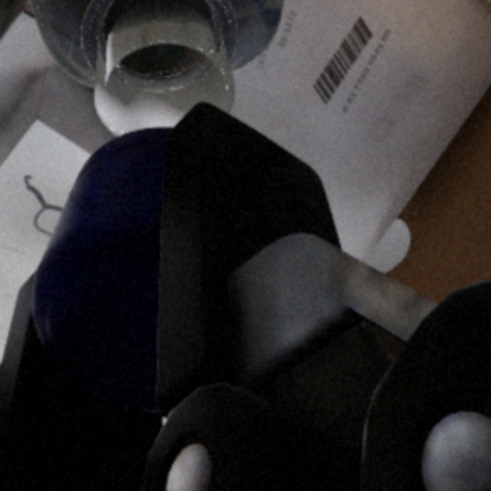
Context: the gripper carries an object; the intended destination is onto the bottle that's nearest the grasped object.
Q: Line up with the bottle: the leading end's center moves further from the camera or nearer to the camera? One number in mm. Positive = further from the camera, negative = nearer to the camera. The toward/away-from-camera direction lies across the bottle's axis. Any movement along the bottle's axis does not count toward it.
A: -4
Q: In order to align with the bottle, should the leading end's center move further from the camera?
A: no
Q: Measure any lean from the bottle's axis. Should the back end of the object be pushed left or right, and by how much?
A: Right, 11°
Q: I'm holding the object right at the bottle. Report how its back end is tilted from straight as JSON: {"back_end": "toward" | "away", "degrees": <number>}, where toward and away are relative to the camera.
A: {"back_end": "toward", "degrees": 8}
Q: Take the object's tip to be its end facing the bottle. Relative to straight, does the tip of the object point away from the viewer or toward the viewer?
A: away
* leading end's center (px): [173, 215]
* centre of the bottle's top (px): [164, 96]
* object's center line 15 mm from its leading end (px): [157, 292]
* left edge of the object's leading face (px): [73, 212]
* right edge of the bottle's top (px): [235, 90]
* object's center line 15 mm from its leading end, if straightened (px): [180, 303]
